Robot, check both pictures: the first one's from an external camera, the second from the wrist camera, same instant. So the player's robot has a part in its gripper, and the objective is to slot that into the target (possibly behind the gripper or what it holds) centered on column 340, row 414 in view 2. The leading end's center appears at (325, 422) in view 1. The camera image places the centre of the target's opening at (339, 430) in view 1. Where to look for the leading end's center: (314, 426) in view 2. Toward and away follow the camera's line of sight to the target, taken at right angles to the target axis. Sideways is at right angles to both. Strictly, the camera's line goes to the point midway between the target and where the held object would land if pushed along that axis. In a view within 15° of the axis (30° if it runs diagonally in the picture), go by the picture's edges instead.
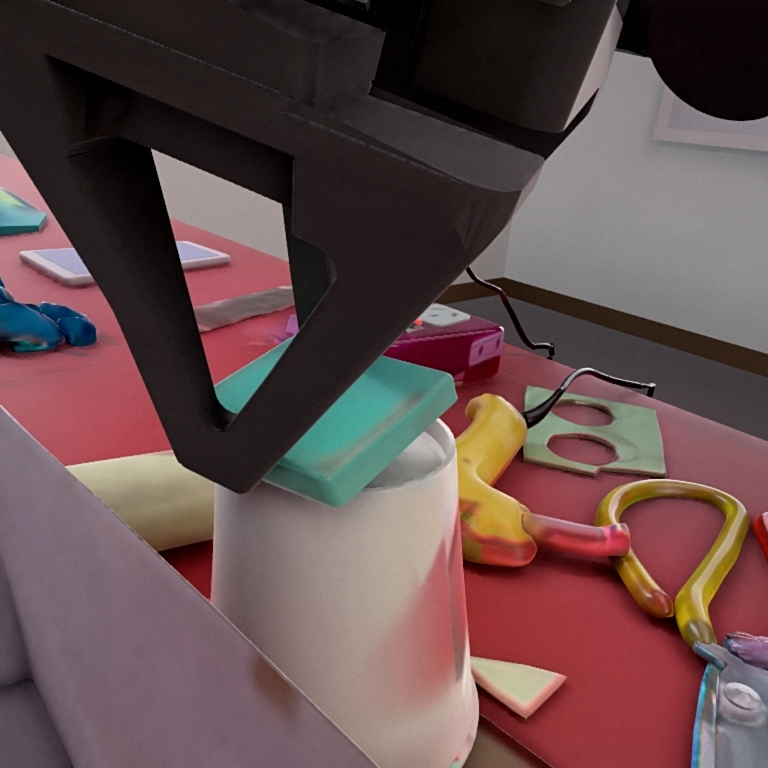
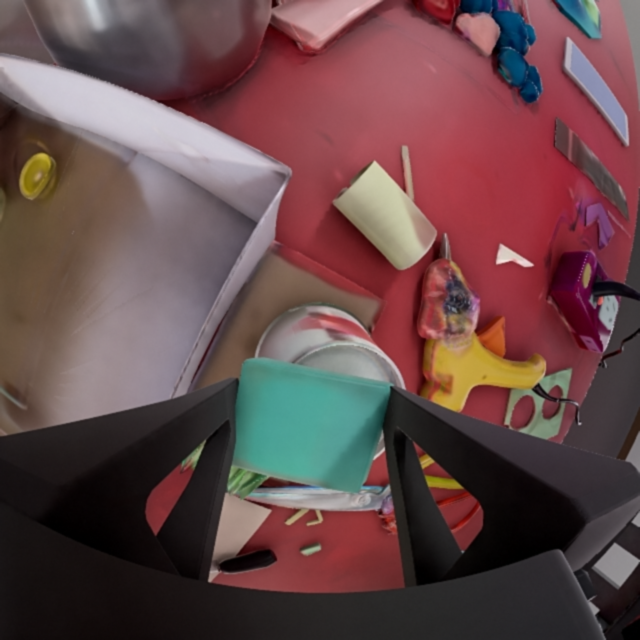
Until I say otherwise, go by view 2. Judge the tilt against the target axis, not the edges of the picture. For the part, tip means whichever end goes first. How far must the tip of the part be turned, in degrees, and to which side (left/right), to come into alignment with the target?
8 degrees, left
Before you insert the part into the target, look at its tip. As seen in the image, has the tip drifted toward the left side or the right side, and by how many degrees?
The right side, 8 degrees
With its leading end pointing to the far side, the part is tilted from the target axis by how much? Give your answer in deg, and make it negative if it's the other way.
+5
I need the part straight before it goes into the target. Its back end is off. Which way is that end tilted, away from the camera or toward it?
Toward the camera.
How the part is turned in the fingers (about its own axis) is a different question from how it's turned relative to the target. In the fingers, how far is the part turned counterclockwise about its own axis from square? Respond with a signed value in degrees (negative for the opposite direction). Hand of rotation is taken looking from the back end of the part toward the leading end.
-9
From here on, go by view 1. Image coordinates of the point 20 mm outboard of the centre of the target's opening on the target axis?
(344, 347)
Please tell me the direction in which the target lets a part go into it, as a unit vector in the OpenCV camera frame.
[-0.08, 0.92, 0.37]
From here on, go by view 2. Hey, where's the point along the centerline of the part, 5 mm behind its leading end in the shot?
(314, 432)
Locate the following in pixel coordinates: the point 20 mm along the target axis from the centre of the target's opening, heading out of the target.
(357, 439)
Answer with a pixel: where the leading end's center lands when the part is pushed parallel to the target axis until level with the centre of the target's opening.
(311, 418)
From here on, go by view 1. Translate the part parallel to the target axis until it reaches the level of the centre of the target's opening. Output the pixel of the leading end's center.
(324, 451)
